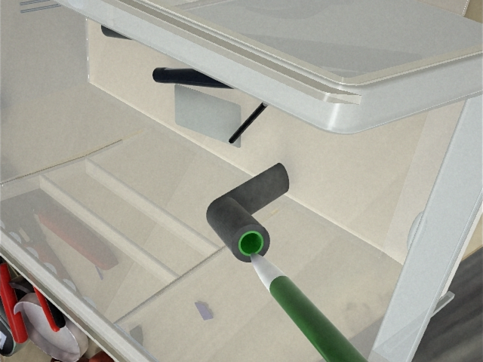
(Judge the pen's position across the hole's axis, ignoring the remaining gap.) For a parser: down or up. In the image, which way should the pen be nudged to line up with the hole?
up
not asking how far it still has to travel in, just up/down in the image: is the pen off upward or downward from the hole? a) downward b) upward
a
